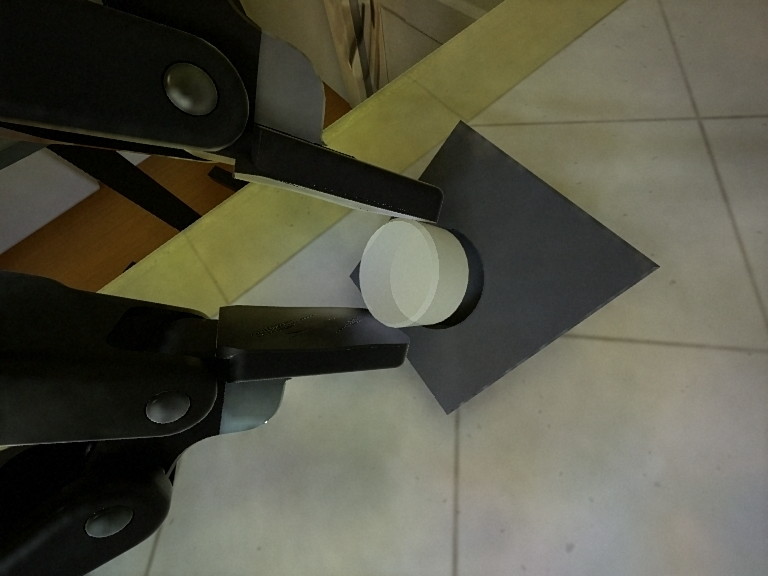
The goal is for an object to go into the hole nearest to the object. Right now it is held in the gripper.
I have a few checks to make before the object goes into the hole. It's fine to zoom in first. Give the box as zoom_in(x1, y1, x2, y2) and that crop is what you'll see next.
zoom_in(370, 200, 560, 390)
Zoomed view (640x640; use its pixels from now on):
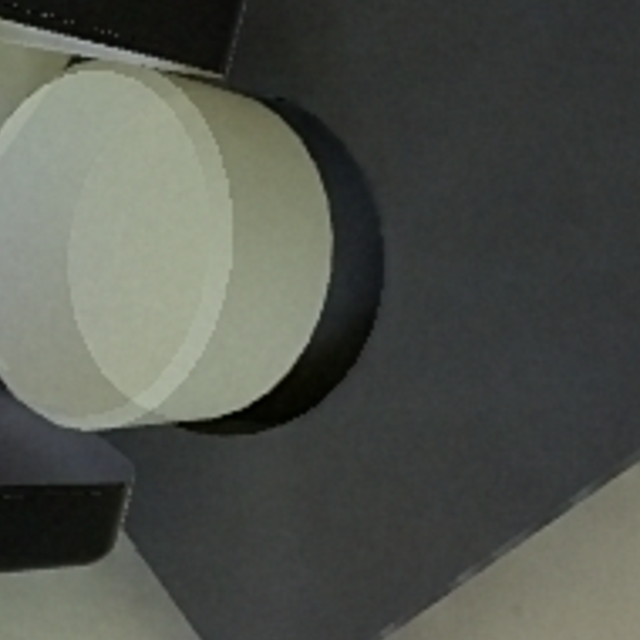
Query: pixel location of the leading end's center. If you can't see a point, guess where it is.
(183, 254)
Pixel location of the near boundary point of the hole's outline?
(384, 260)
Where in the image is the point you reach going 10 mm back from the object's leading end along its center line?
(99, 246)
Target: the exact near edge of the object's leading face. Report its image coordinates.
(332, 249)
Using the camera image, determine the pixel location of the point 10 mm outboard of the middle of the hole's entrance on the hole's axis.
(147, 264)
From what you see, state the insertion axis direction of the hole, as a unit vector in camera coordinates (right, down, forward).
[0.62, -0.04, 0.78]
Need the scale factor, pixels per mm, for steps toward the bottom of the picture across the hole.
11.6
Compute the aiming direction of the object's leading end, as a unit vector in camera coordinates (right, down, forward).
[0.73, 0.03, 0.69]
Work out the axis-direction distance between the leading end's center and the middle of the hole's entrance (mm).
5
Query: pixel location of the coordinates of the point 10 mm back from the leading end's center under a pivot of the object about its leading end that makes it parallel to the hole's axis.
(114, 255)
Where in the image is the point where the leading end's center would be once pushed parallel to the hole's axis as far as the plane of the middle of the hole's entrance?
(212, 254)
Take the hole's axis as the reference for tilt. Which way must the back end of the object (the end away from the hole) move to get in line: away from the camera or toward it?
Toward it
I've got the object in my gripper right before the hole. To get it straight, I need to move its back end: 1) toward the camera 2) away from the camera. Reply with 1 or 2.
1
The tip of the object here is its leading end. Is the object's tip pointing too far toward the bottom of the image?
Yes
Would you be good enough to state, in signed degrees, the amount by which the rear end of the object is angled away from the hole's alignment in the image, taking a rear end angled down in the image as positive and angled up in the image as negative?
-4°
